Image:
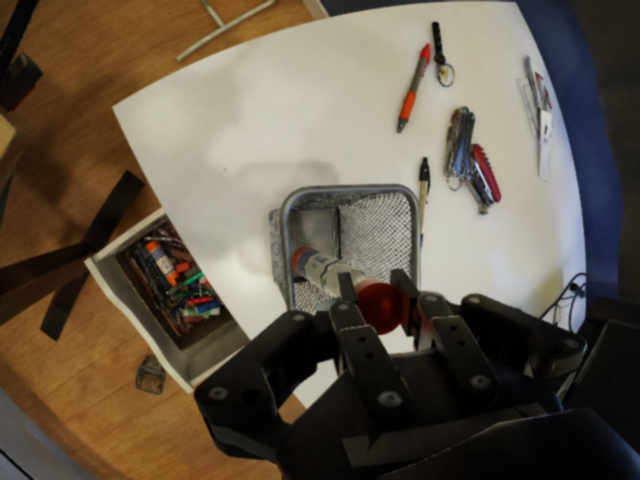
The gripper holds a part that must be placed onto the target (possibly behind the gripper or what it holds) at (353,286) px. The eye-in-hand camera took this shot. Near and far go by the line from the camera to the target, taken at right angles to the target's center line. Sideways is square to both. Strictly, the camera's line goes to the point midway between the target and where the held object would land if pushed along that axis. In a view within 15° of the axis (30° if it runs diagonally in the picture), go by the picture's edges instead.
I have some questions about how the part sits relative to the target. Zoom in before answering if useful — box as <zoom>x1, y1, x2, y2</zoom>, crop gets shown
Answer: <zoom>310, 220, 460, 370</zoom>
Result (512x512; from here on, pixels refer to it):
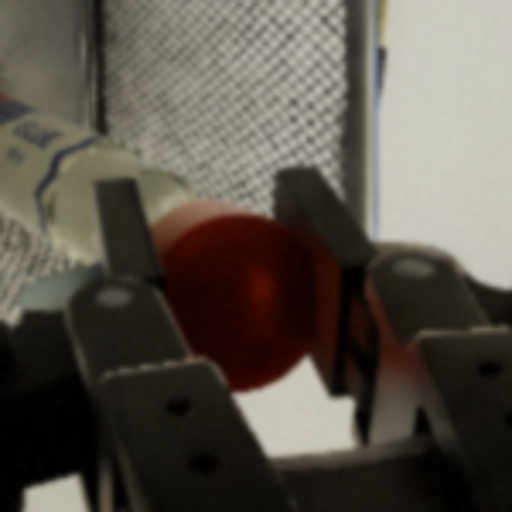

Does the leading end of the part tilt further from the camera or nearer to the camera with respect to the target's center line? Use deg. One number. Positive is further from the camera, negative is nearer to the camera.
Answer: 23

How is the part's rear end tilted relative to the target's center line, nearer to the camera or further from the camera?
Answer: nearer

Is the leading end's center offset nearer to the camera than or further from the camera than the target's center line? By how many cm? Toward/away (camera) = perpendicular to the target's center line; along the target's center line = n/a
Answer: nearer, 0.3 cm

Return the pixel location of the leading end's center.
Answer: (209, 279)

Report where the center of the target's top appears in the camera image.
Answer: (149, 228)

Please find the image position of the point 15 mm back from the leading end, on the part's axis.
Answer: (226, 295)

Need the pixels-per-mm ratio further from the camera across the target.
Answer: 4.4

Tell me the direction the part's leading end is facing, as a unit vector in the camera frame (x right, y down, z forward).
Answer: [-0.01, 0.04, 1.00]

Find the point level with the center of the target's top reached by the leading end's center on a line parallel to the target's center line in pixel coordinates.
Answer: (128, 234)
